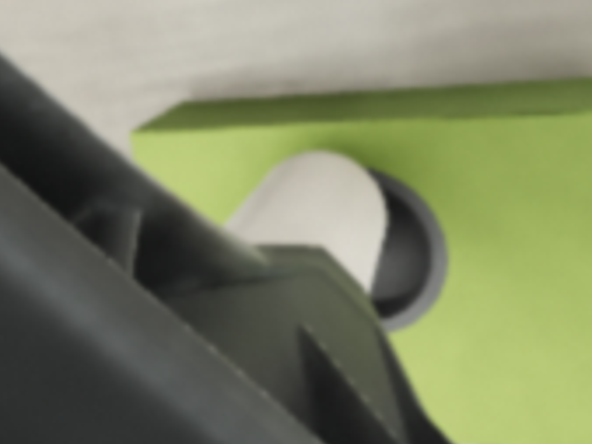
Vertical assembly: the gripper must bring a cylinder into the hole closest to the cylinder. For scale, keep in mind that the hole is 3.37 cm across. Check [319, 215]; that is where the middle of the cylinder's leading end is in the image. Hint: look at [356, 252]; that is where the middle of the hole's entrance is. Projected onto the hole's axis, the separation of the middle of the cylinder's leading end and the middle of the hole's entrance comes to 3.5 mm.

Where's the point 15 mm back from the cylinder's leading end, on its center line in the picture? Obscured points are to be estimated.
[308, 236]
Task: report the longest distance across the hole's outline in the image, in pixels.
153 px
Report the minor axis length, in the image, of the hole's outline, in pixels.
134 px
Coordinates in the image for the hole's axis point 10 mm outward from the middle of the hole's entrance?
[345, 271]
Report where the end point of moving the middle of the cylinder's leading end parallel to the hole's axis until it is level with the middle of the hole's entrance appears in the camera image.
[324, 209]
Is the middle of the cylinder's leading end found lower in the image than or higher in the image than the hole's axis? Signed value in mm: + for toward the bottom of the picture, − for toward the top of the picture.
-9.3
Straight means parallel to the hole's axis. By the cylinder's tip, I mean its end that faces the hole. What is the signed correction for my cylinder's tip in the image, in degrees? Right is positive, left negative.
7°
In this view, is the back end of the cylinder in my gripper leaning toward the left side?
No
